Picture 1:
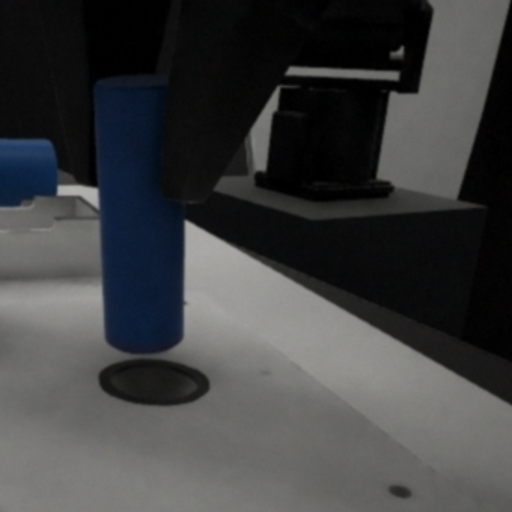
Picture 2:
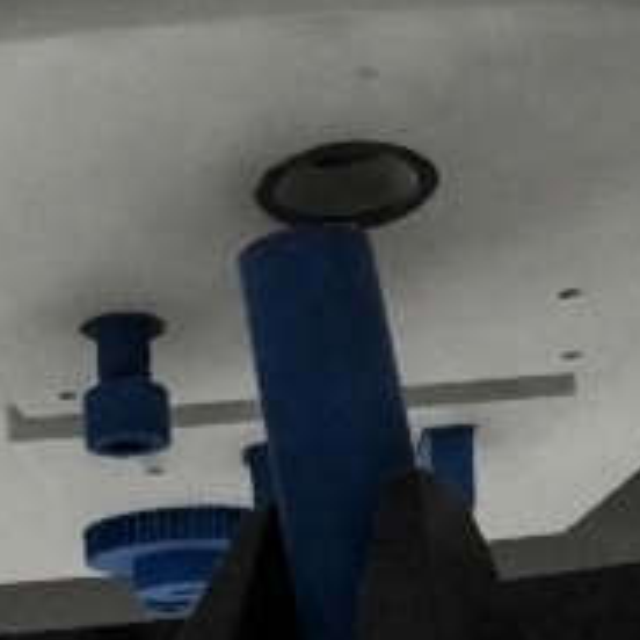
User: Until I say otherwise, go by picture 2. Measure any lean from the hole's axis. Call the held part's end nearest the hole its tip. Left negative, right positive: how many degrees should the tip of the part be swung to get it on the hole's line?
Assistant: 4°

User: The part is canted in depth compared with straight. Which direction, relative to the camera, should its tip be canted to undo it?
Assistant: Away from the camera

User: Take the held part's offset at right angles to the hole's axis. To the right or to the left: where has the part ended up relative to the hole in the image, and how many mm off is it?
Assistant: To the left, 6 mm

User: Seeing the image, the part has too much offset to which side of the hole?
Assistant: The left
